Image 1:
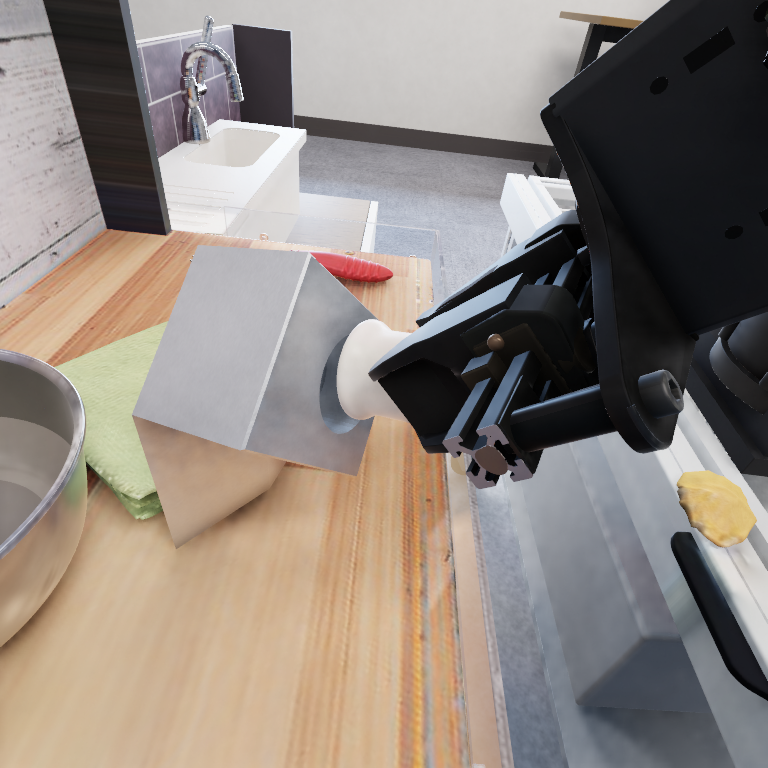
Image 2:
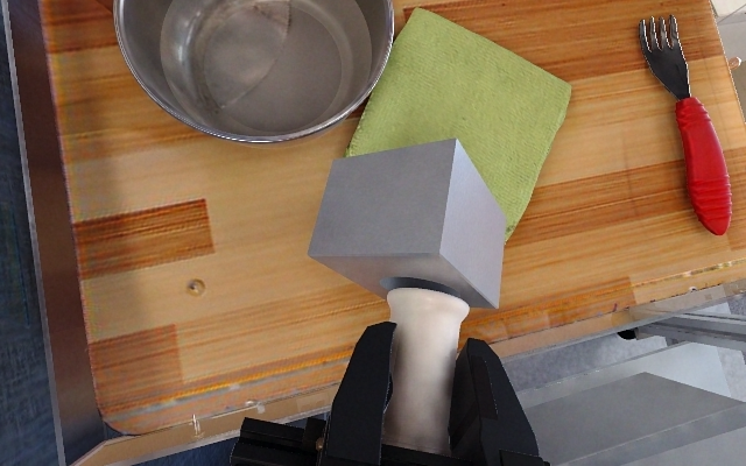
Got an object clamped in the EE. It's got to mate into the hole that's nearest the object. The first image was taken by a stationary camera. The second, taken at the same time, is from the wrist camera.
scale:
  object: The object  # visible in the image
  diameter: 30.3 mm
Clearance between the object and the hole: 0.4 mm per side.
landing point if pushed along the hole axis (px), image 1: (352, 367)
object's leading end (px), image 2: (428, 299)
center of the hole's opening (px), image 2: (419, 289)
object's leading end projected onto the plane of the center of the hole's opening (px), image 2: (429, 289)
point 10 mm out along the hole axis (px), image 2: (415, 315)
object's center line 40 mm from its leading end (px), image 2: (410, 414)
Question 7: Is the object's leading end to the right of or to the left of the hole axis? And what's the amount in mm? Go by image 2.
right, 3.8 mm
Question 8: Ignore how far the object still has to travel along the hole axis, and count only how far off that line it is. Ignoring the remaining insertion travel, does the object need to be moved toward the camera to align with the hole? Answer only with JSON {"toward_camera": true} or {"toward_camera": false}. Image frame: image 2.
{"toward_camera": false}
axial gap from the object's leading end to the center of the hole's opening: 3.8 mm
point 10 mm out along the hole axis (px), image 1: (378, 390)
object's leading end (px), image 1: (363, 369)
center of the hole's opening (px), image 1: (349, 384)
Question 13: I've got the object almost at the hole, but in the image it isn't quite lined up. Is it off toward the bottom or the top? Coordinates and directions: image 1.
top
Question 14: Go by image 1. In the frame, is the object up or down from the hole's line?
It's up from the line in the frame.
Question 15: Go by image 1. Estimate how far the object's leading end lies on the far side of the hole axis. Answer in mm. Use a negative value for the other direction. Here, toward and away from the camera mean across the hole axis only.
-0.5
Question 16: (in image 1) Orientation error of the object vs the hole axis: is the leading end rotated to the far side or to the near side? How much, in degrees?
0 degrees
